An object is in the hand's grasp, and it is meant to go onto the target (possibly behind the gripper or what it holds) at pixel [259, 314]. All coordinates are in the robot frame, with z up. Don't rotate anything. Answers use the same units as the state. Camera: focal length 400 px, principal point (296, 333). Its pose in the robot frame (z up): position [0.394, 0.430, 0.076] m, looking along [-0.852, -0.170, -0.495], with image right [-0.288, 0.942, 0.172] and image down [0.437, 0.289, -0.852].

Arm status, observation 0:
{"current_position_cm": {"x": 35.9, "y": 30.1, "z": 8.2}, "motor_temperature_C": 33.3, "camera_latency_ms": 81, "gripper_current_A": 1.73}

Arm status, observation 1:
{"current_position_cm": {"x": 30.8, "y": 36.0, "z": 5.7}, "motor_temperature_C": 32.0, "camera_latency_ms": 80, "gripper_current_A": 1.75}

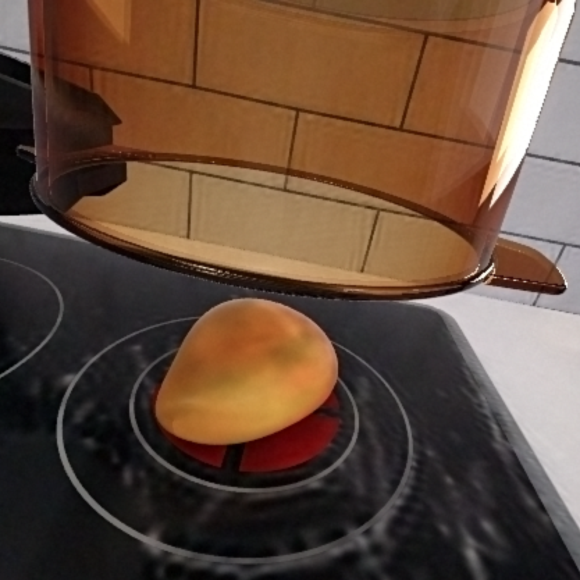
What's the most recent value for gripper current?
1.75 A
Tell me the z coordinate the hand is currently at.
5.7 cm
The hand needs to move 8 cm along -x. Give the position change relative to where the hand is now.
{"x": -8.0, "y": 0.0, "z": 0.0}
